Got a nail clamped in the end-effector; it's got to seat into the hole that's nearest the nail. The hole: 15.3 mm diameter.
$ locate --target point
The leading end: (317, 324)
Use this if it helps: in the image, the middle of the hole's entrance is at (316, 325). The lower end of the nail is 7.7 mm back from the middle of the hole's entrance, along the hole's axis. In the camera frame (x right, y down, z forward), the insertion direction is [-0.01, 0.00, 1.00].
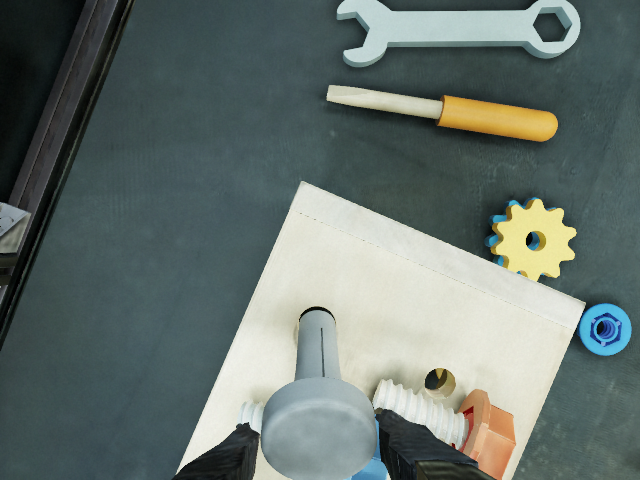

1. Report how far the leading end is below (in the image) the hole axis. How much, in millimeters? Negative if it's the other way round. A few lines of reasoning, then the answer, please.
Leading end at (317, 324), hole at (316, 325)
Gap along the axis ≈ 7.7 mm
Pushed straight in, it lands at (317, 321)
Its miss has a component of 4.1 px toward the top of the picture
Scale that way ≈ 2.49 px/mm
Offset = 4.1 / 2.49 = 1.6 mm
Answer: -1.6
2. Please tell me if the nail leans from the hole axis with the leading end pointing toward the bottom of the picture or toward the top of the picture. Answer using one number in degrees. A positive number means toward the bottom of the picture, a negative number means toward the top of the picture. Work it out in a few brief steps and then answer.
Leading end at (317, 324)
50 mm back along its center line: (318, 432)
If it were straight, that would be at (317, 359)
The difference has a component of 79.8 px toward the bottom of the picture
At about 3.61 px/mm, that's 79.8 / 3.61 = 22.1 mm
Its back end leans asin(22.1 / 50) = 26° that way, so its leading end points toward the top of the picture
Answer: -26
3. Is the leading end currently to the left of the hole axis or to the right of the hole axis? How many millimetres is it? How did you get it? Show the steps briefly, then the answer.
Leading end at (317, 324), hole at (316, 325)
Gap along the axis ≈ 7.7 mm
Pushed straight in, it lands at (317, 321)
Its miss has a component of 0.2 px right
Scale that way ≈ 2.49 px/mm
Offset = 0.2 / 2.49 = 0.1 mm
Answer: right, 0.1 mm
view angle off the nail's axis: 37 deg
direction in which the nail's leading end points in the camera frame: [-0.02, -0.44, 0.90]
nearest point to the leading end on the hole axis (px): (316, 329)
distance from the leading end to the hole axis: 1.6 mm
